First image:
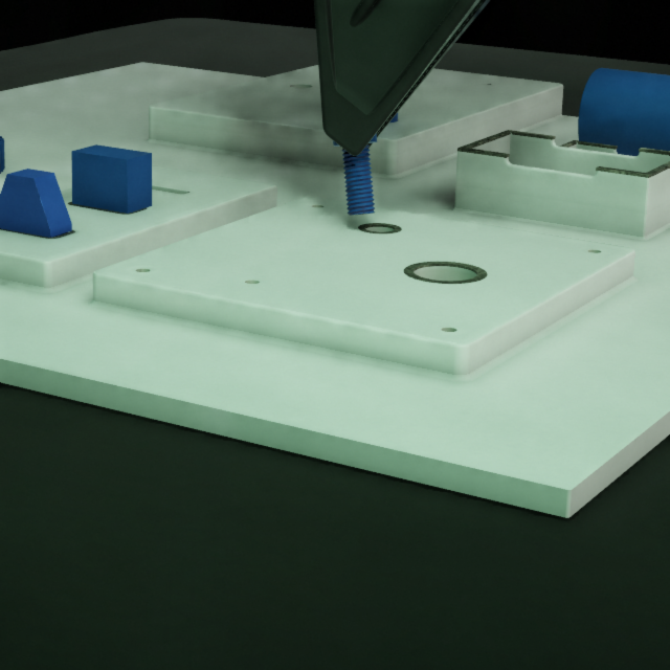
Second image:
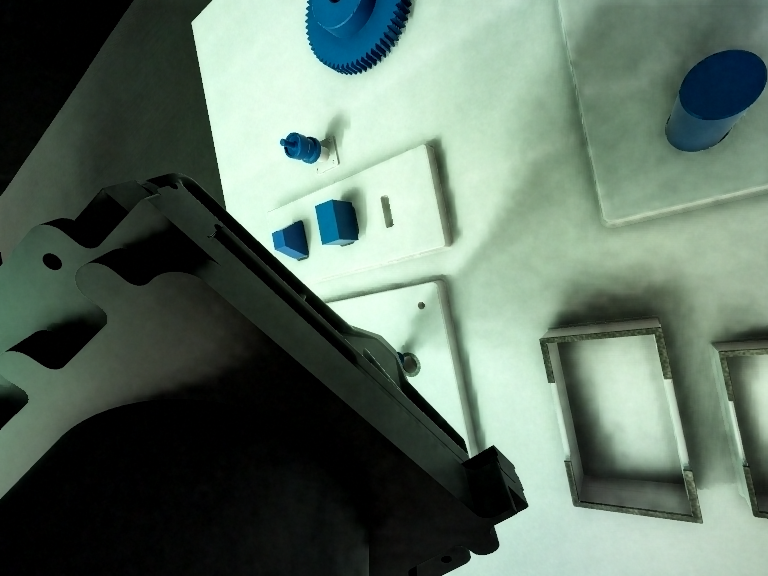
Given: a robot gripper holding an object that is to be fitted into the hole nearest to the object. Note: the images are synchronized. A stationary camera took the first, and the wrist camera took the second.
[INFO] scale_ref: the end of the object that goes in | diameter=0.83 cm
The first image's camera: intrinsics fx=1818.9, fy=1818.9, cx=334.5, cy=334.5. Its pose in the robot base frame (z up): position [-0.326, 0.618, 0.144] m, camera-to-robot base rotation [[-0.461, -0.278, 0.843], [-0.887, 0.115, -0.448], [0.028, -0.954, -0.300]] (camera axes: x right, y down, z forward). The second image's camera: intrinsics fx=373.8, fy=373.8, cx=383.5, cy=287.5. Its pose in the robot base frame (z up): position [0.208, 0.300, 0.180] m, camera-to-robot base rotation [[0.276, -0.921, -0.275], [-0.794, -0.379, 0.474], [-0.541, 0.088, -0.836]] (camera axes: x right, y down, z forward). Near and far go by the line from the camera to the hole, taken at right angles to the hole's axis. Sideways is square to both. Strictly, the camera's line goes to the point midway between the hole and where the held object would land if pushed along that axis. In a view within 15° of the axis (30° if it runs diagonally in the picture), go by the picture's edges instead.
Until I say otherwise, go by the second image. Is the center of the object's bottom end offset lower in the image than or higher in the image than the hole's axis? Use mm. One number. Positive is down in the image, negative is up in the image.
-5.1

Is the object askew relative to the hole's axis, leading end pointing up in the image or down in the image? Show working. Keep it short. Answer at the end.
Leading end at (396, 359)
10 mm back along its center line: (388, 359)
If it were straight, that would be at (386, 364)
The difference has a component of 3.6 px up in the image
At about 2.09 px/mm, that's 3.6 / 2.09 = 1.7 mm
Its tail end leans asin(1.7 / 10) = 10° that way, so its leading end points down in the image
Answer: Down

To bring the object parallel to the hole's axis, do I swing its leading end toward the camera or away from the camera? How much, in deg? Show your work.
Leading end at (396, 359)
10 mm back along its center line: (388, 359)
If it were straight, that would be at (386, 364)
The difference has a component of 3.6 px toward the camera
At about 1.67 px/mm, that's 3.6 / 1.67 = 2.2 mm
Its tail end leans asin(2.2 / 10) = 13° that way, so its leading end points away from the camera
Answer: 13° toward

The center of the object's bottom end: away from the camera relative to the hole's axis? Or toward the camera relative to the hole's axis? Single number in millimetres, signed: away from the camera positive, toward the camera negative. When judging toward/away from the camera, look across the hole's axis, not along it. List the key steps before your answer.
The second image: leading end at (396, 359), hole at (409, 364)
The first image: leading end at (361, 214), hole at (379, 228)
Let g be the gap along the axis, d the offset away from the second image's camera, and s the offset downward in the second image
s ≈ -5.1 mm
In the second image it looks 4.4 mm out along the axis: 0.55 g + 0.84 d + 0.02 s = 4.4
In the first image it looks 3.9 mm out along the axis: 0.97 g - 0.24 d - 0.04 s = 3.9
Solving: g = 4.4 mm, d = 2.5 mm
Answer: 2.5
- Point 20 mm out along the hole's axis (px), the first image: (382, 160)
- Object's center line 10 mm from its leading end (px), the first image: (358, 179)
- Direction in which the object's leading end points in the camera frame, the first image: [0.10, 0.99, 0.06]
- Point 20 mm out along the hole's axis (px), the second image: (388, 375)
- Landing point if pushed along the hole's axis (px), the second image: (401, 357)
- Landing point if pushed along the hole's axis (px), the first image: (360, 229)
